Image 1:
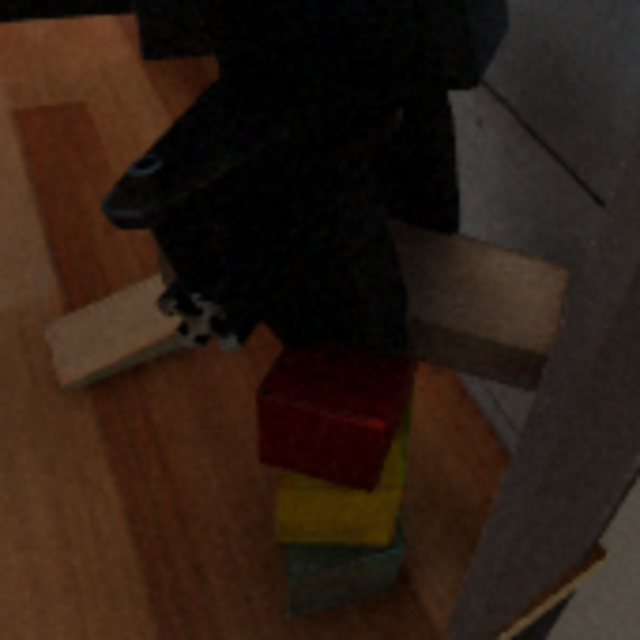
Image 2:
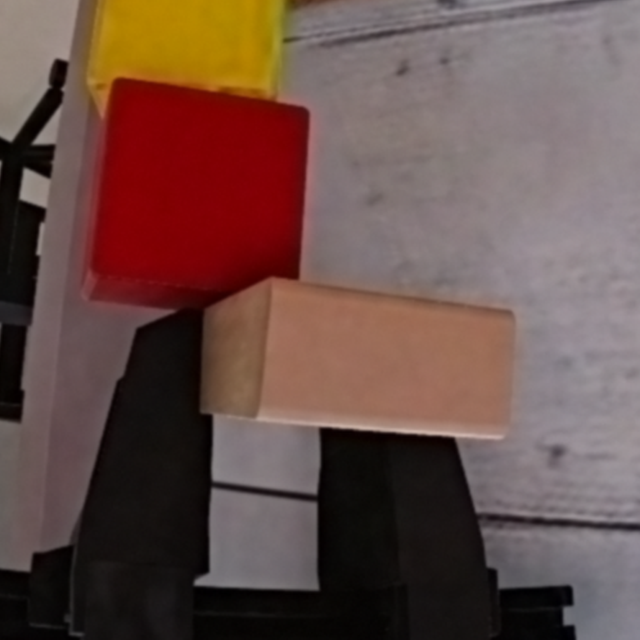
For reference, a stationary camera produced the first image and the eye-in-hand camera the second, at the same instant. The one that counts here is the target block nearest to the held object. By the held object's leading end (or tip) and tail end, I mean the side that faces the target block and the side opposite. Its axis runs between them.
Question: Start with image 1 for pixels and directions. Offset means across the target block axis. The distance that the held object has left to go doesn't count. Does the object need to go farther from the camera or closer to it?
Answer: Closer to the camera, by 15.5 mm.
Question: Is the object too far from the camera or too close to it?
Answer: Too far from the camera, by 15.5 mm.
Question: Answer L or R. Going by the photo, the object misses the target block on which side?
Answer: R
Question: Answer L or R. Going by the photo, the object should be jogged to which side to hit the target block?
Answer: L
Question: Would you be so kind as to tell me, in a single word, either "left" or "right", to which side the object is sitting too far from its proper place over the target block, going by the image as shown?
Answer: right
